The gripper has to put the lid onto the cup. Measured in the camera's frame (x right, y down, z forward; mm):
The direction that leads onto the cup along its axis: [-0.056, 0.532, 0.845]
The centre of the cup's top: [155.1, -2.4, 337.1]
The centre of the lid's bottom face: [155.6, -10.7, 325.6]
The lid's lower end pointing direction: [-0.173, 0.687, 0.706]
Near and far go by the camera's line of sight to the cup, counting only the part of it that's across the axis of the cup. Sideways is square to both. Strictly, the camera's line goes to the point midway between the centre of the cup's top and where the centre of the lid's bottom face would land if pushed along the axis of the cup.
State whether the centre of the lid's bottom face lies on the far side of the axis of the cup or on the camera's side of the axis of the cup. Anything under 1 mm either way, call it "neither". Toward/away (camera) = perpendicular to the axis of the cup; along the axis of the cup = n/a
neither
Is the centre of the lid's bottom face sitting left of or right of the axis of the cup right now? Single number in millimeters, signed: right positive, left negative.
-0.8
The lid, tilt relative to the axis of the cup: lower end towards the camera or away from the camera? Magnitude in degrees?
13 degrees towards
